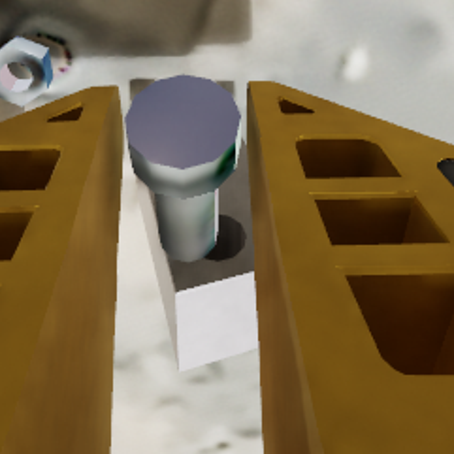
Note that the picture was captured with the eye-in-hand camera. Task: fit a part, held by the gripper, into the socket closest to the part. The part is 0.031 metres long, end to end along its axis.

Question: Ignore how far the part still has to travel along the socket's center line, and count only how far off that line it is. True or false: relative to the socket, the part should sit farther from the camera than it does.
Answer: True
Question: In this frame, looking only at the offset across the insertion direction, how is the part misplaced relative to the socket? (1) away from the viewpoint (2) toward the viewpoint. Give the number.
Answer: 2
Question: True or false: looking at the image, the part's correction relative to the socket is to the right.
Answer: True
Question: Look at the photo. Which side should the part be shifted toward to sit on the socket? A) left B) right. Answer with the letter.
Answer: B
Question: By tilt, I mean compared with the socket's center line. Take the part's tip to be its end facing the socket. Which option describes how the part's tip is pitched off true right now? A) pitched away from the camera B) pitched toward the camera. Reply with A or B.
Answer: A
